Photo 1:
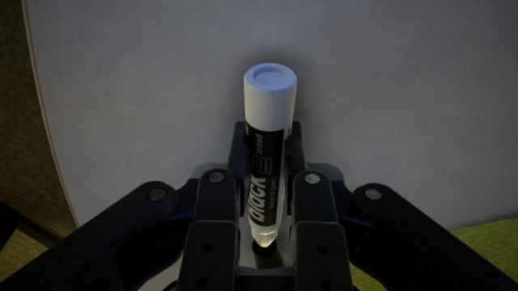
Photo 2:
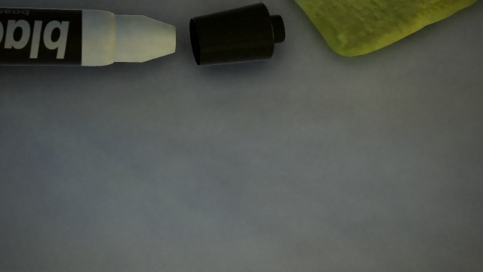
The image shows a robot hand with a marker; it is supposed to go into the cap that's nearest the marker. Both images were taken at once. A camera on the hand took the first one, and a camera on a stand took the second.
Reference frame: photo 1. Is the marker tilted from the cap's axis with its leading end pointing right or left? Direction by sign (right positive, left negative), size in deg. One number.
-9.7
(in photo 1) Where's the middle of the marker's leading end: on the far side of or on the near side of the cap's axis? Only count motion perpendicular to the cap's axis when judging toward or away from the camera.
Near side
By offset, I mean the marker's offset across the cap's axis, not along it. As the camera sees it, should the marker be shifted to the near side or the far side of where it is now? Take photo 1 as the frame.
the far side
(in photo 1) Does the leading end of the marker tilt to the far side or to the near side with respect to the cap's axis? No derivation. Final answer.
Far side
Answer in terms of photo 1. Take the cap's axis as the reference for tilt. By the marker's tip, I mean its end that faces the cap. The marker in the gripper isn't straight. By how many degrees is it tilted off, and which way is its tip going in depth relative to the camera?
5.2°, tip away from the camera
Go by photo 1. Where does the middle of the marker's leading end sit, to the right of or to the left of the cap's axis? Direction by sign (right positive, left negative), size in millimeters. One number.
0.6
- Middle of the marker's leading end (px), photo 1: x=264, y=240
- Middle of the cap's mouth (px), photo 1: x=264, y=244
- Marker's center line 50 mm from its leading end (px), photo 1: x=266, y=185
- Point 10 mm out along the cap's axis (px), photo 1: x=261, y=235
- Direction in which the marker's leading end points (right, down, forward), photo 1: [-0.01, 0.72, 0.70]
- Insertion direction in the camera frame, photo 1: [0.18, 0.74, 0.65]
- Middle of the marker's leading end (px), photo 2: x=174, y=39
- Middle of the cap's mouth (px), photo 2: x=195, y=41
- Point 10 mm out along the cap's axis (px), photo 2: x=164, y=46
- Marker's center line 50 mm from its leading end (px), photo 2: x=10, y=36
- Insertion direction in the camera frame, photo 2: [0.96, -0.17, 0.20]
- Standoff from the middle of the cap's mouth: 6.5 mm
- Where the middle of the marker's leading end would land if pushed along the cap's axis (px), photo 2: x=195, y=36
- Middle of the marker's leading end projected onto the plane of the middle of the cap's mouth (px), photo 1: x=266, y=246
